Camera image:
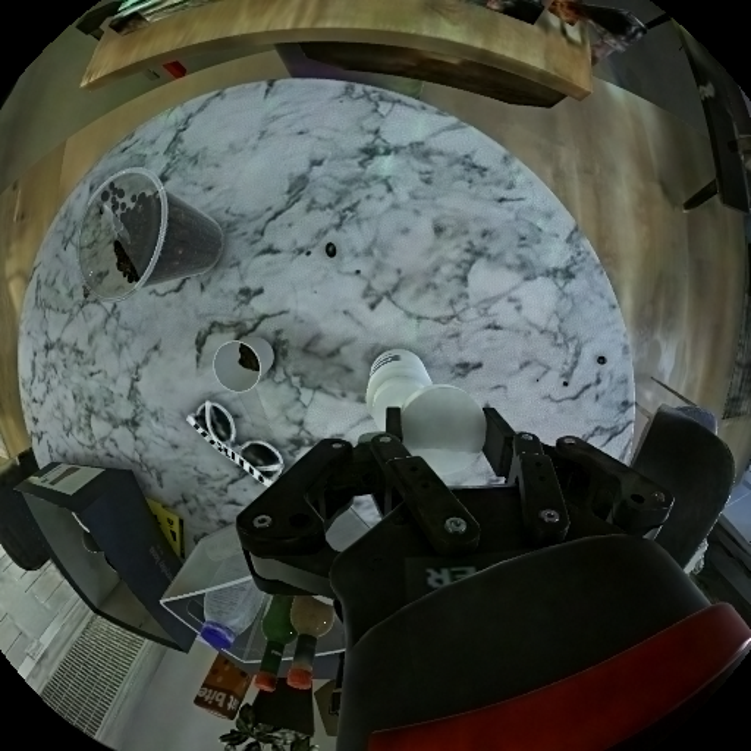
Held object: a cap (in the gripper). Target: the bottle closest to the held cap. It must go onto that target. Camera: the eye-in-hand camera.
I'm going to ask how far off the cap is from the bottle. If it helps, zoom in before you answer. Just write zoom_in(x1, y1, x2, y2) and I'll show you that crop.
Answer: zoom_in(340, 300, 530, 490)
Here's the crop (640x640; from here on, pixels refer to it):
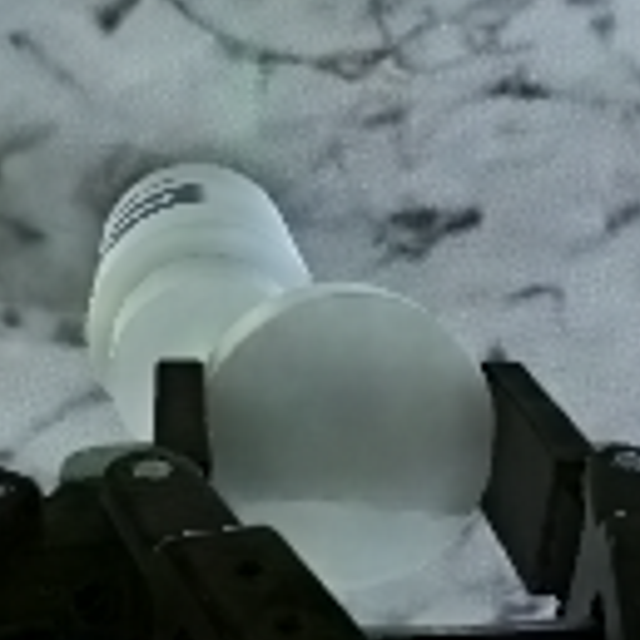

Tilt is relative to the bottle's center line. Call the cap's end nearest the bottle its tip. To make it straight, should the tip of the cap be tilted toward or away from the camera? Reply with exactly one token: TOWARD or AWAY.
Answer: TOWARD

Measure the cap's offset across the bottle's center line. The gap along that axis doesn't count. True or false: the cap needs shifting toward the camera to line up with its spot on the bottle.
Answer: False

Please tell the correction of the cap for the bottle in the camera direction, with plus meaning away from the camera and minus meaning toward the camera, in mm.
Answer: +4.0 mm
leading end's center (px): (334, 426)
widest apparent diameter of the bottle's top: 205 px
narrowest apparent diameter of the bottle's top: 186 px
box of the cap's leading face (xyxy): [188, 281, 473, 562]
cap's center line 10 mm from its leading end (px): (345, 442)
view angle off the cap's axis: 17 degrees
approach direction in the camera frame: [0.03, -0.27, 0.96]
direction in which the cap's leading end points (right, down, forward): [0.03, -0.09, 1.00]

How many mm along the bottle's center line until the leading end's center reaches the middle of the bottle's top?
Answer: Hard to tell from this far: roughly 39 to 61 mm. A closer look would help.
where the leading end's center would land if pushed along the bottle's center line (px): (299, 334)
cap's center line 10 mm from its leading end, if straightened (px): (344, 453)
